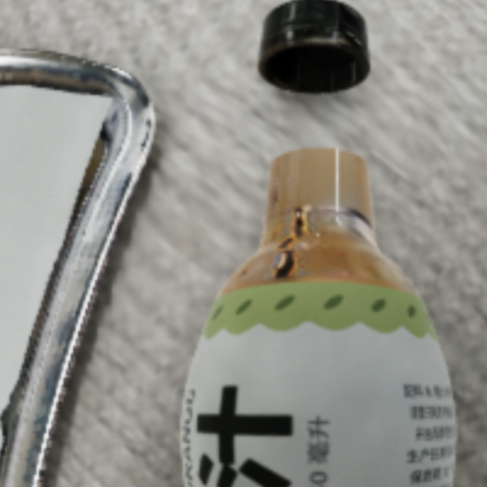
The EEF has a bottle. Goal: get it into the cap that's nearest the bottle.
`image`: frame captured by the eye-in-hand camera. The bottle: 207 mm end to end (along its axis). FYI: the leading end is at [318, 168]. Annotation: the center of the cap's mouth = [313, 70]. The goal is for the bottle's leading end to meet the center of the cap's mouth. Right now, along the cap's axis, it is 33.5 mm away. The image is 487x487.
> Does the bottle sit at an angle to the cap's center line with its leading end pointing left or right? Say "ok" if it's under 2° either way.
ok
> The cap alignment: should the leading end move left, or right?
Left
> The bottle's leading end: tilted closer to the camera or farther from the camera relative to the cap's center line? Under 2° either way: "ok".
Farther
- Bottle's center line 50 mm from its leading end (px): [319, 349]
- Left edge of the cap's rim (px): [262, 71]
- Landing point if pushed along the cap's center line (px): [320, 67]
